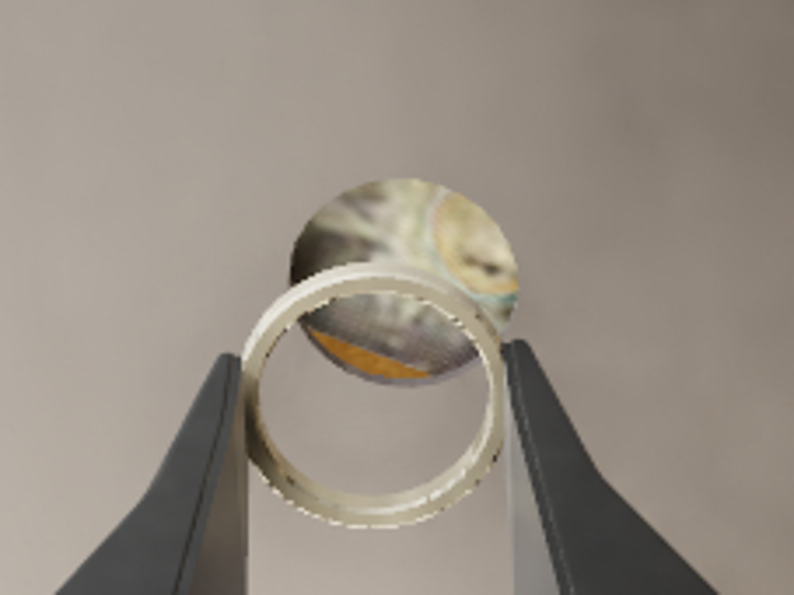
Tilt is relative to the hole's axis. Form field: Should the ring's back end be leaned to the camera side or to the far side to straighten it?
The back end should be leaned 6° to the far side.

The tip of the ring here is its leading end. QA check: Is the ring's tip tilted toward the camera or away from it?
The tip is tilted 6° away from the camera.

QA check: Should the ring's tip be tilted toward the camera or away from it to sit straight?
The tip should be tilted 6° toward the camera.

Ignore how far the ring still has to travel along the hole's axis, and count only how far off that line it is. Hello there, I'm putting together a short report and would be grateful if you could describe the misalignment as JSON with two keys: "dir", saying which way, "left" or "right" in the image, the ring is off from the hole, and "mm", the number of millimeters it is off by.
{"dir": "left", "mm": 1.2}

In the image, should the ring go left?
No

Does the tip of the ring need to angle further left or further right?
Further right

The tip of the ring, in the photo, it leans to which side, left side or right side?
left

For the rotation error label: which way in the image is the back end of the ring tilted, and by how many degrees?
Right, 4°

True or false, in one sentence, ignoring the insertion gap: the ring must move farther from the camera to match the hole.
True, it must move farther from the camera.

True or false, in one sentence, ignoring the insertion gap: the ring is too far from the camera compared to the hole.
False, it is not too far from the camera.

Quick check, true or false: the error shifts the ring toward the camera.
True
